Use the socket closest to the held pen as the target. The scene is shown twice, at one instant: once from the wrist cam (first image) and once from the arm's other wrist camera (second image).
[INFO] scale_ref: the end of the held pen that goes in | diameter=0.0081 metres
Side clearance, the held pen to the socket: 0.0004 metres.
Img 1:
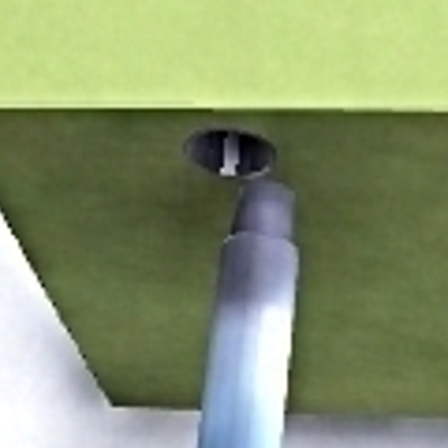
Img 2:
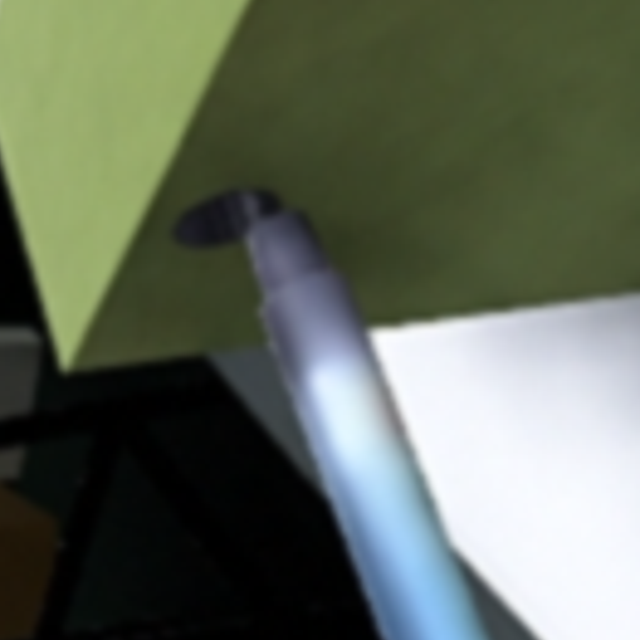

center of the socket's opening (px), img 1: x=229, y=153
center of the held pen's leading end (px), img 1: x=266, y=192
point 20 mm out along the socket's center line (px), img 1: x=209, y=328
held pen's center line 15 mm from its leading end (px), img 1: x=251, y=326
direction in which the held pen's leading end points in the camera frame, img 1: [0.07, -0.89, 0.45]
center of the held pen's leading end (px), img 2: x=277, y=227
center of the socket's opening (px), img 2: x=227, y=219
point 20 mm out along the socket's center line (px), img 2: x=294, y=426
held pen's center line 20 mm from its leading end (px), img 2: x=358, y=437
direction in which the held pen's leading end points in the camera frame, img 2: [-0.35, -0.92, 0.16]
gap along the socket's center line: 3.2 mm
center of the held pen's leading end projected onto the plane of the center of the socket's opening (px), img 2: x=266, y=194
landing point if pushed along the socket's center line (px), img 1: x=268, y=166
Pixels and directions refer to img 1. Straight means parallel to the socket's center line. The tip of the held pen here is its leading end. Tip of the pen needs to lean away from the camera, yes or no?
Yes
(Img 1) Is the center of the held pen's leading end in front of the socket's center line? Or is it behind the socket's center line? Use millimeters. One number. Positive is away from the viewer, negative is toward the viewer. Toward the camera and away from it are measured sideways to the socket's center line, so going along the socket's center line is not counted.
1.7
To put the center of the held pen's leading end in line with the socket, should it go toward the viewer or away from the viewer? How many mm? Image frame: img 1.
1.7 mm toward
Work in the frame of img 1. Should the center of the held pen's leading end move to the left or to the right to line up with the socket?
left
